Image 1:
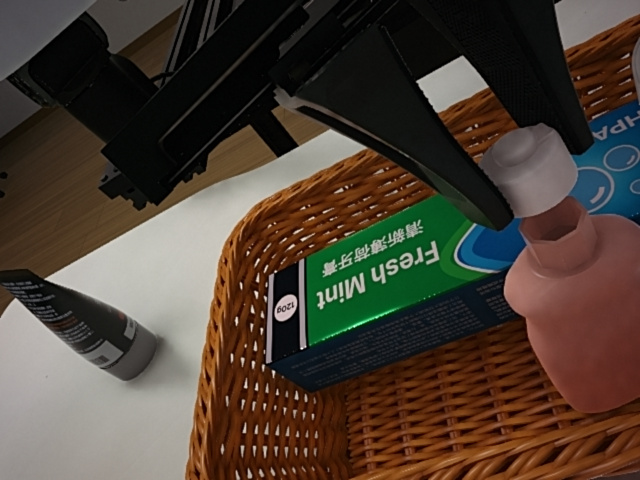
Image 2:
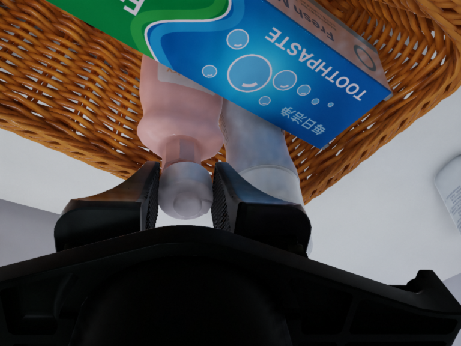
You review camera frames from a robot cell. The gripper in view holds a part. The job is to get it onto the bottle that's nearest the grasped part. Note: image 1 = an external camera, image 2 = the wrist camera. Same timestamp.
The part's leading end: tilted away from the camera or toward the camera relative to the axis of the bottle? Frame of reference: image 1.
Toward
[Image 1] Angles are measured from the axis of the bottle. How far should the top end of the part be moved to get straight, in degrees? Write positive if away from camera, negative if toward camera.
-8.5°
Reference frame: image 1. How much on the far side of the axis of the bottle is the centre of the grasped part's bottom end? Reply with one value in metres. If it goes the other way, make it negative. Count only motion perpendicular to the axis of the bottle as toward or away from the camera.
0.0049
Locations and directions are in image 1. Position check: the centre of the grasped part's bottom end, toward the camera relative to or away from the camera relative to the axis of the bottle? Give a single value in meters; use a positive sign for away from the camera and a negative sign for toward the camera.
0.0049
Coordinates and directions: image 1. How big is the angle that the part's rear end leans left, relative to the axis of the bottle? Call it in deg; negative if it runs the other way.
5.6
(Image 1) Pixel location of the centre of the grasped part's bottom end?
[536, 188]
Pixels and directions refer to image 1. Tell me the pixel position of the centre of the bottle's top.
[551, 219]
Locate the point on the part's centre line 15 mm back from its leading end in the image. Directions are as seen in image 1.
[513, 152]
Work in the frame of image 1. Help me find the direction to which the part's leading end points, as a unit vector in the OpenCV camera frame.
[0.61, 0.65, 0.46]
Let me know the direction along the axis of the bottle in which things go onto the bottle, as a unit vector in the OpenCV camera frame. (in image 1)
[0.53, 0.59, 0.61]
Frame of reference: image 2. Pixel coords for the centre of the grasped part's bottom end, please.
[185, 181]
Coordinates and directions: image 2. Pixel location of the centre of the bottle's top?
[181, 171]
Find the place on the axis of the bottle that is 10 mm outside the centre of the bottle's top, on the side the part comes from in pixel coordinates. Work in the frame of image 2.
[181, 186]
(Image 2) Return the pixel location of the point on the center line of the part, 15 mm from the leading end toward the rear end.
[185, 202]
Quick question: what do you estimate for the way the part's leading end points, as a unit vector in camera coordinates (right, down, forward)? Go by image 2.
[-0.08, -0.63, 0.77]
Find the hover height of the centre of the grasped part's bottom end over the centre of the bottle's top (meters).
0.0101 m
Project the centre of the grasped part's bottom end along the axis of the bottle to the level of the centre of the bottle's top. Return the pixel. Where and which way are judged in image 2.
[185, 165]
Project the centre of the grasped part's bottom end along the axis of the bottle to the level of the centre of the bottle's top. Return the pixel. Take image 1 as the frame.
[545, 209]
